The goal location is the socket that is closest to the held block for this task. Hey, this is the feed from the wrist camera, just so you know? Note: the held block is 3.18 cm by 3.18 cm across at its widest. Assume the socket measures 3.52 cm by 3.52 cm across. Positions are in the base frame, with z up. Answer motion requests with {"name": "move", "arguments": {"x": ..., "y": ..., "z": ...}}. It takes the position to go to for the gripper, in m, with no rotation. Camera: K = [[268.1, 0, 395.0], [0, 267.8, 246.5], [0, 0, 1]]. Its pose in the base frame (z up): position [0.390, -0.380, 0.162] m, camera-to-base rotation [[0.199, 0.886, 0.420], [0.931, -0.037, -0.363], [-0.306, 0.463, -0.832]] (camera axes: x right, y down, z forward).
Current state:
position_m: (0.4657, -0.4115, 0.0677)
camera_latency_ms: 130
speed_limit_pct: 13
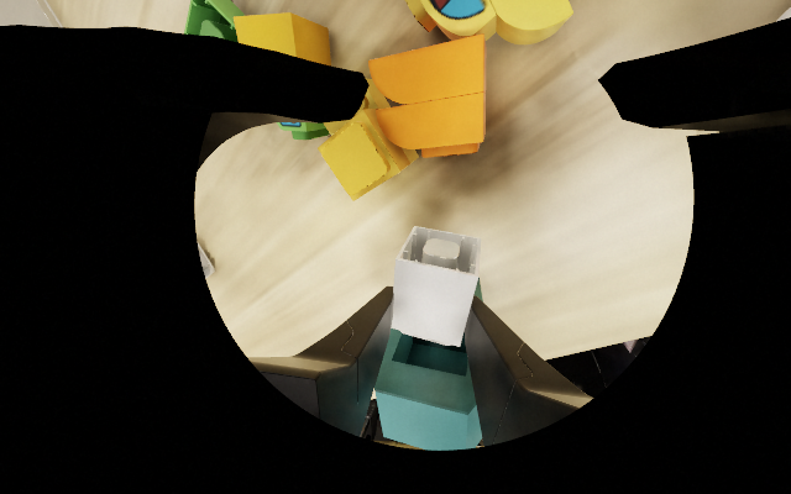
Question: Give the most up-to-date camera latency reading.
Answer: 130 ms
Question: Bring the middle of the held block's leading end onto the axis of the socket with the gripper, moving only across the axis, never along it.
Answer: {"name": "move", "arguments": {"x": 0.4660, "y": -0.4091, "z": 0.0696}}
